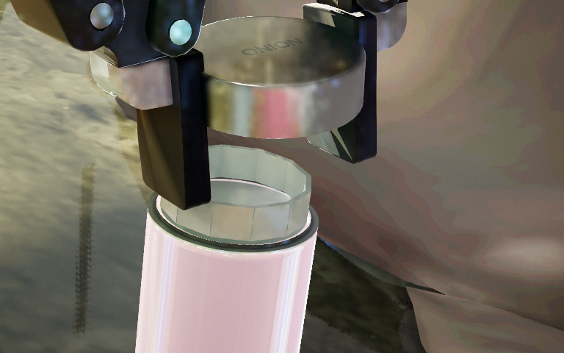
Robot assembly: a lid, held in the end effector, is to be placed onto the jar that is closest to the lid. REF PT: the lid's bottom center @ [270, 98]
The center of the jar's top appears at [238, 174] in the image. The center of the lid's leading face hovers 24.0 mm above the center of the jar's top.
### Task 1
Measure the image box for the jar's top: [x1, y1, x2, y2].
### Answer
[163, 144, 311, 207]
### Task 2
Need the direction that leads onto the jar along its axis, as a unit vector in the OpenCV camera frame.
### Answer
[-0.12, 0.91, 0.40]
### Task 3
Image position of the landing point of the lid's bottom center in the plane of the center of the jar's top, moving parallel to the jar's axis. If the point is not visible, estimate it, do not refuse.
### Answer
[258, 190]
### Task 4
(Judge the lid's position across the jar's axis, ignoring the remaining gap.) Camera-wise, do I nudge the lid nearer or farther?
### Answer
farther
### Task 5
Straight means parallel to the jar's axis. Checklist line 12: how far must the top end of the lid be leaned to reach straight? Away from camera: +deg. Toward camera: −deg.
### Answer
4°
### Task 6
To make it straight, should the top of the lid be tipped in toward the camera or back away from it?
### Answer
It should be tipped 4 degrees back away from the camera.
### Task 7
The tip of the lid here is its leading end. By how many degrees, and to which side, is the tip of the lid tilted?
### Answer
5° to the right
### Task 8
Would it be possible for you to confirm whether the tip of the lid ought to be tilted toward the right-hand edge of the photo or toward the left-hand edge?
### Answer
It ought to be tilted toward the left-hand edge.
